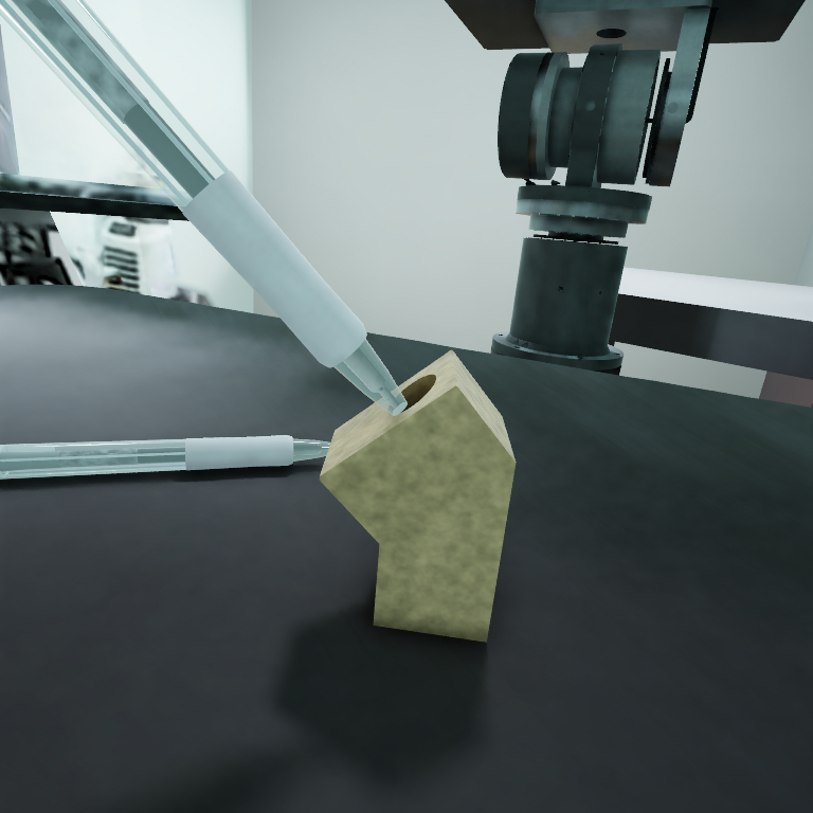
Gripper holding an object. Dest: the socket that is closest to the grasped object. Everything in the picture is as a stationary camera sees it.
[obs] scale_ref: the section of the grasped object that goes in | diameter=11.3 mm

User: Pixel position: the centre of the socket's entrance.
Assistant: (411, 394)
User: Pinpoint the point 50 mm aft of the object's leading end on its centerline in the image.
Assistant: (227, 215)
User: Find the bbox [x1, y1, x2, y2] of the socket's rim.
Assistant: [387, 374, 436, 415]
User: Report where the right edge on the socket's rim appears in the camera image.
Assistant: (435, 375)
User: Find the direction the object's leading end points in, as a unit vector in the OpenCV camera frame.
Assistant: [0.62, 0.70, 0.35]
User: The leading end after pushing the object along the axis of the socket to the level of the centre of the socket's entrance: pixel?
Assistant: (402, 412)
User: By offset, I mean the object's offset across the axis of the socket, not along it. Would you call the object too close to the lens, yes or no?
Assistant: Yes
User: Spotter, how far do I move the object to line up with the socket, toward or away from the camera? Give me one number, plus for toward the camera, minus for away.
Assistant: -5.5 mm
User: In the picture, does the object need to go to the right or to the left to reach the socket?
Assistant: It needs to go to the right.
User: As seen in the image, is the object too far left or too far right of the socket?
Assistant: Too far left
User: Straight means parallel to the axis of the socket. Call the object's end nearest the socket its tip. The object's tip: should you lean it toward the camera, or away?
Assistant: toward
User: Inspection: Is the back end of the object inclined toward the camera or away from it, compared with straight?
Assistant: The back end is inclined 2° toward the camera.
